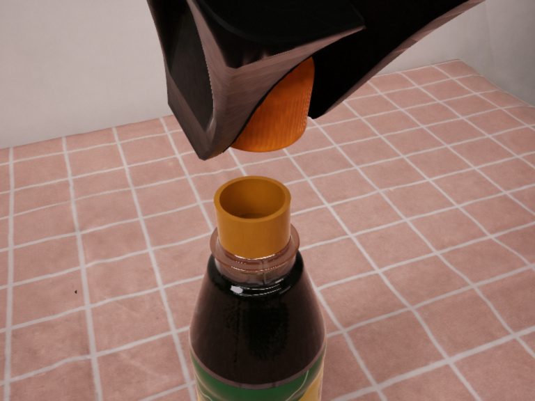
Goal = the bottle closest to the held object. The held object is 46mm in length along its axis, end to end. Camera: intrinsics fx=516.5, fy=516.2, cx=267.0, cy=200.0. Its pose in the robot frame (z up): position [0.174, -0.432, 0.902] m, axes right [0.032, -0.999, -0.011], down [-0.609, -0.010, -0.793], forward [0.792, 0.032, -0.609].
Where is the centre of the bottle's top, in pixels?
[252, 197]
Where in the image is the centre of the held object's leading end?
[253, 116]
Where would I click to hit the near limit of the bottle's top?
[253, 222]
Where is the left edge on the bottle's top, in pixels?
[213, 199]
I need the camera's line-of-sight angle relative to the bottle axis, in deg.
53
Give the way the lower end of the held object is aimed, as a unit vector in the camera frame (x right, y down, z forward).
[-0.12, 0.66, 0.74]
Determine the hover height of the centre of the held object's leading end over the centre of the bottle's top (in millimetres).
30.4
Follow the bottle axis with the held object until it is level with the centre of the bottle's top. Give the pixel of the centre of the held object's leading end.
[255, 199]
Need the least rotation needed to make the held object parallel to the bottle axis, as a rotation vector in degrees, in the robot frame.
[-8, 10, 0]
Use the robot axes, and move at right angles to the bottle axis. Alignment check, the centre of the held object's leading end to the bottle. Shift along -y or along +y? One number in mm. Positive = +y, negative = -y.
+1.2
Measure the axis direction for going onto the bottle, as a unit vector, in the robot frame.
[0.00, 0.00, -1.00]
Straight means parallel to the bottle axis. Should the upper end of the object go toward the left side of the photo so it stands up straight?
Yes
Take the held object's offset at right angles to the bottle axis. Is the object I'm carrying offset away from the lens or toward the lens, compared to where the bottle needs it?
It's offset toward the lens.
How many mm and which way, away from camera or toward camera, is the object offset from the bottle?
1.2 mm toward the camera.
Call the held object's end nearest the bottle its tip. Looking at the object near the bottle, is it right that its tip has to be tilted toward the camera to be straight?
Yes
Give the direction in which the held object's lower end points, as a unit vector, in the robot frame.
[0.18, 0.13, -0.98]
